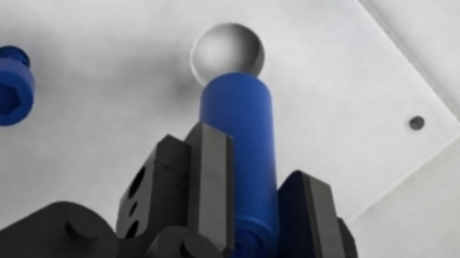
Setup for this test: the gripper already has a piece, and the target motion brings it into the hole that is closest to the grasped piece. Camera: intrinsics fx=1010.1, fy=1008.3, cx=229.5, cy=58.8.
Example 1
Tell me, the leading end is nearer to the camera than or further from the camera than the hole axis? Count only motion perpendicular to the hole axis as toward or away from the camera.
Further
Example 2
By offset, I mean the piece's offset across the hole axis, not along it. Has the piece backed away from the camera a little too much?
Yes
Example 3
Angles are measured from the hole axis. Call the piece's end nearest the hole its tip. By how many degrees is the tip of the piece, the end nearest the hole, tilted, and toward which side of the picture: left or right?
10° to the right
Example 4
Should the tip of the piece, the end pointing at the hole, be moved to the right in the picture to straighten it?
No
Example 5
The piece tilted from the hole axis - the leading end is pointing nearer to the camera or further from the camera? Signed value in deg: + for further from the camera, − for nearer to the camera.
-7
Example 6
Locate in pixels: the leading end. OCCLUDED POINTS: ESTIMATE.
(236, 102)
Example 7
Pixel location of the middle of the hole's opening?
(227, 58)
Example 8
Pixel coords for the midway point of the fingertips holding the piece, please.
(238, 208)
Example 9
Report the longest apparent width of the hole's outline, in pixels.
74
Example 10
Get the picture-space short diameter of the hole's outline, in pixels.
68
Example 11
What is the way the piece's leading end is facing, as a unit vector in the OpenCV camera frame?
[0.01, -0.51, 0.86]
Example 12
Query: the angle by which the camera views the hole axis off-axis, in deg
22
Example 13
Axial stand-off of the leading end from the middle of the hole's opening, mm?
13 mm
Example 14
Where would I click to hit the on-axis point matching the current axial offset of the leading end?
(234, 78)
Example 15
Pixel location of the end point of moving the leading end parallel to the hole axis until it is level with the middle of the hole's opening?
(229, 80)
